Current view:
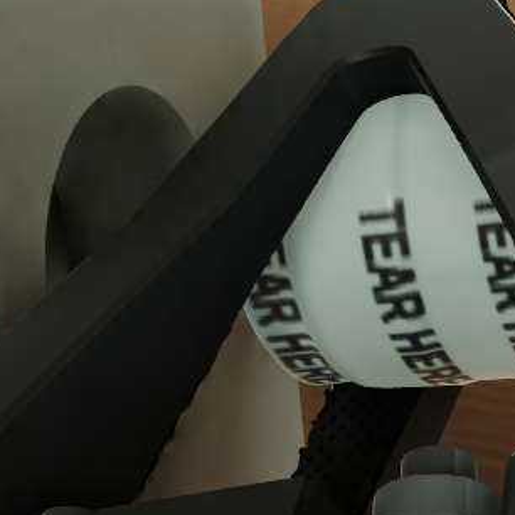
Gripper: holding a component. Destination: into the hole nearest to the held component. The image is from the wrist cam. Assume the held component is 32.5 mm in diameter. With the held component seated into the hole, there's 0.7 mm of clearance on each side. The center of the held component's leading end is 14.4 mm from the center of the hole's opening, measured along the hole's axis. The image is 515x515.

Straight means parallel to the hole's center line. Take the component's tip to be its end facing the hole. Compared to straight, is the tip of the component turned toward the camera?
No
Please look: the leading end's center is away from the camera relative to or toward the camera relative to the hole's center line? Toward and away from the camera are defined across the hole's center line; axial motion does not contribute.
away
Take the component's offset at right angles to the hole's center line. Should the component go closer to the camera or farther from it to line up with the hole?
Closer
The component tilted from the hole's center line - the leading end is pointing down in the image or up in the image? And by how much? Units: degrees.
1° down
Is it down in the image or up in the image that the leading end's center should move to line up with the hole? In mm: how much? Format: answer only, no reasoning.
2.5 mm down
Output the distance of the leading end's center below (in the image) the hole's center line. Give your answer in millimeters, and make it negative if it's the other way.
-2.5
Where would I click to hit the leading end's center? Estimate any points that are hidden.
(305, 219)
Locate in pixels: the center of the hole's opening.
(144, 257)
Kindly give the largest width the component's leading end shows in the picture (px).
320
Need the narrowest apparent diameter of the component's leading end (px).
154
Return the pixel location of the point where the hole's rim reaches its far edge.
(219, 250)
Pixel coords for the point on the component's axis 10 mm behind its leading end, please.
(395, 211)
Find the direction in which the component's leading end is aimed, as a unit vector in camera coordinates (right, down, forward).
[-0.90, 0.16, 0.41]
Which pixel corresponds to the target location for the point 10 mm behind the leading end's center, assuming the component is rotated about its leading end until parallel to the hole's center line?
(400, 212)
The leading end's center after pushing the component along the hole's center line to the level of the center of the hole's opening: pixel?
(177, 229)
